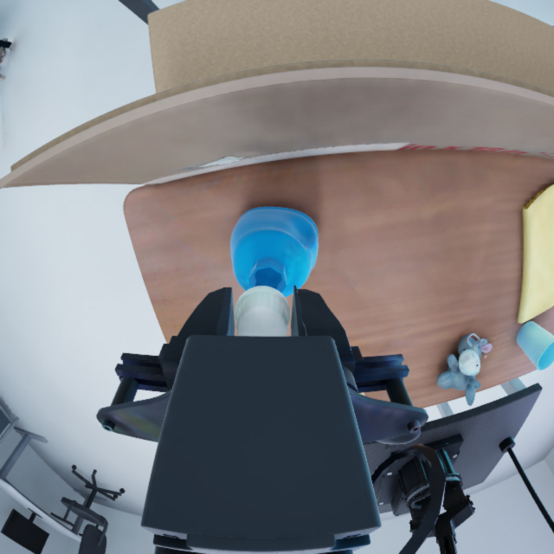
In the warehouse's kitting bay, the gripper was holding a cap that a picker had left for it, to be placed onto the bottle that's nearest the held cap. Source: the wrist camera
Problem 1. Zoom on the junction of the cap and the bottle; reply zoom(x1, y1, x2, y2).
zoom(180, 230, 320, 370)
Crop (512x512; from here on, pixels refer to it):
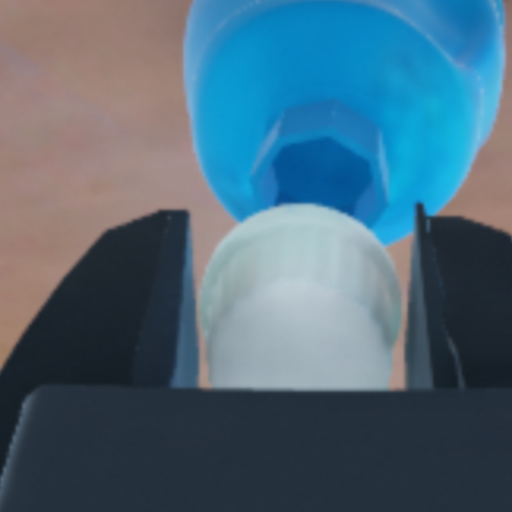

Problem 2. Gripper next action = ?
Swing the cap's back end 2° to the left and 11° further from the camera, pivoting on its leading end. Move the cap 6.3 mm nearer to the camera. Then push it straight on.
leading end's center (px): [300, 297]
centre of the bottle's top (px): [318, 192]
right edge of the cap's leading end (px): [397, 312]
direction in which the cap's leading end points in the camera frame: [-0.04, -0.20, 0.98]
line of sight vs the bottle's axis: 24°
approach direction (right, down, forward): [0.03, -0.38, 0.92]
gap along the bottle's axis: 20.1 mm
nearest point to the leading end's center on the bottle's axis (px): [308, 256]
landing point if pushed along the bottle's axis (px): [311, 231]
